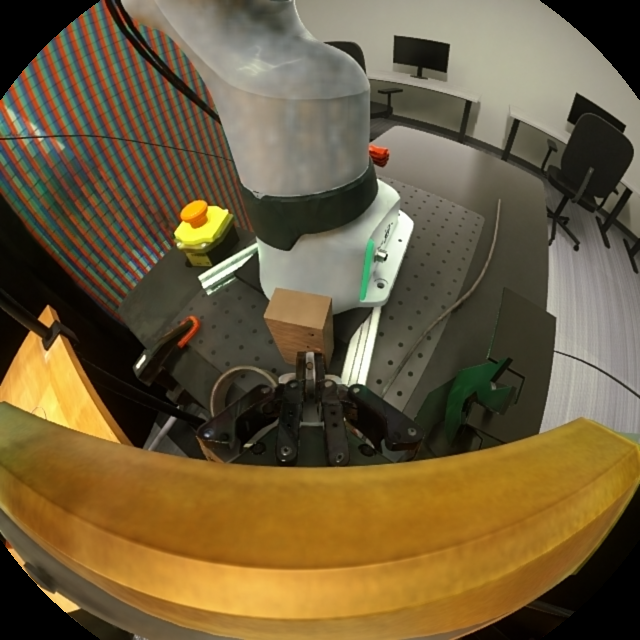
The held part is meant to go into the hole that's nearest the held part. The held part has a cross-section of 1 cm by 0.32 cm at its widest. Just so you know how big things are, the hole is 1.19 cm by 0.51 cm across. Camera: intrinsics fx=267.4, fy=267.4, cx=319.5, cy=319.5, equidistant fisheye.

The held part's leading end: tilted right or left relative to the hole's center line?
Left
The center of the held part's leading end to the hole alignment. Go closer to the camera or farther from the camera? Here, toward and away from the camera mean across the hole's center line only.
Farther
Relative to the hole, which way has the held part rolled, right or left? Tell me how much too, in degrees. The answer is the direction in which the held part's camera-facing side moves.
Unclear from this view: somewhere between 12 deg left and 27 deg right. I'd look again from closer, or from another side.
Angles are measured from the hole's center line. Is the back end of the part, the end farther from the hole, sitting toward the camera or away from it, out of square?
Away from it
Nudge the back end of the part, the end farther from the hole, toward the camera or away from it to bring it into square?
Toward the camera
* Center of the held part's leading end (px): (310, 351)
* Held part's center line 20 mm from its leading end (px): (309, 375)
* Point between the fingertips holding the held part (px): (309, 361)
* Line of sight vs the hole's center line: 68 deg
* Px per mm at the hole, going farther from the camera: 0.4
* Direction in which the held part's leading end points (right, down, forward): [0.03, -0.98, 0.22]
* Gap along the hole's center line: 7 mm
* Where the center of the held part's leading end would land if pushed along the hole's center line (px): (312, 344)
